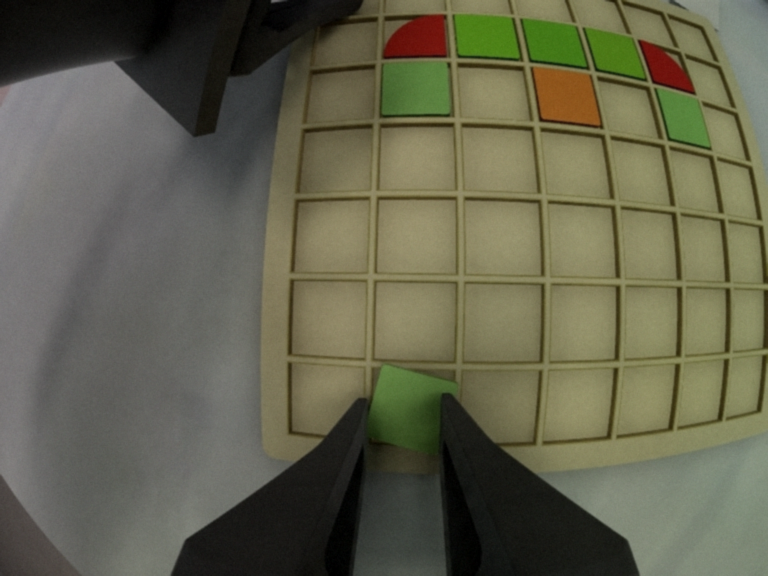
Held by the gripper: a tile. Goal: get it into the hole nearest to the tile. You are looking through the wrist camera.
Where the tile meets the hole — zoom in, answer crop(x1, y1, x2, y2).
crop(310, 310, 480, 480)
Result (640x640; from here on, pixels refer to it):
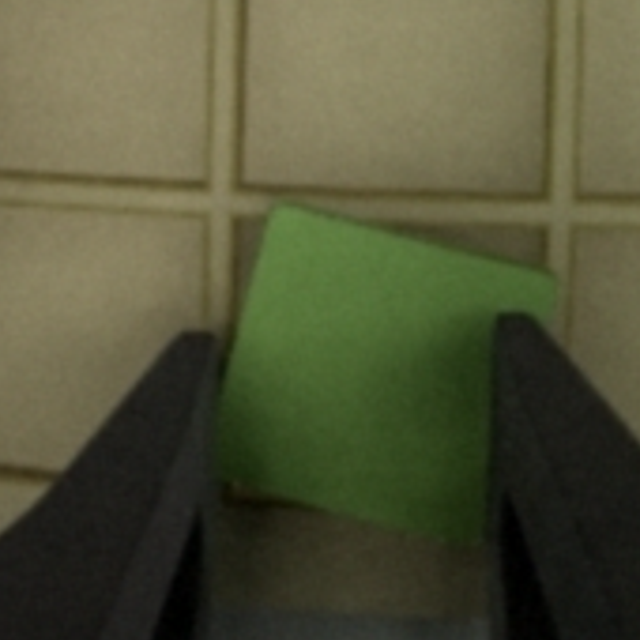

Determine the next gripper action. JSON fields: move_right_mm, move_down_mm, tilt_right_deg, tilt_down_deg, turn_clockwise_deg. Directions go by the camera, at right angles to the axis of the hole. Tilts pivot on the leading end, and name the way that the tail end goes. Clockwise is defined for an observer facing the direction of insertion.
{"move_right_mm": 0.3, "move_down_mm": 0.3, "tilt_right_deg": 0, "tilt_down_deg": 1, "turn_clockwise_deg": -13}

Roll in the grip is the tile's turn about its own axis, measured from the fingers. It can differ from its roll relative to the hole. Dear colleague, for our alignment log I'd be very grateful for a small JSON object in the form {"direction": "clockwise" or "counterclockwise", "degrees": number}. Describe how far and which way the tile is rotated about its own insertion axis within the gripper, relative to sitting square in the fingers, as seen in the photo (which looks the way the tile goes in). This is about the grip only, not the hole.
{"direction": "clockwise", "degrees": 14}

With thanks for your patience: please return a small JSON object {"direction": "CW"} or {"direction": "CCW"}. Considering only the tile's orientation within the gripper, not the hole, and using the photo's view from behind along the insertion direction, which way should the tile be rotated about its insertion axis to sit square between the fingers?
{"direction": "CCW"}

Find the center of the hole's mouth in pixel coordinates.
(383, 370)

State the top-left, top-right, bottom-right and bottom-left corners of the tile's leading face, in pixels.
(277, 194), (559, 269), (478, 535), (204, 460)

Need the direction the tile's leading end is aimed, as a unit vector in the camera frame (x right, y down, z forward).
[0.11, 0.09, 0.99]

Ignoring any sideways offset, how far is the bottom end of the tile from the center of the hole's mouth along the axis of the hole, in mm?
Can't tell exactly from nearly end-on: roughly 0 to 9 mm. A side view would help.

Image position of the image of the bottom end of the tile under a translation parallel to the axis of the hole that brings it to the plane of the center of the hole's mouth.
(380, 367)
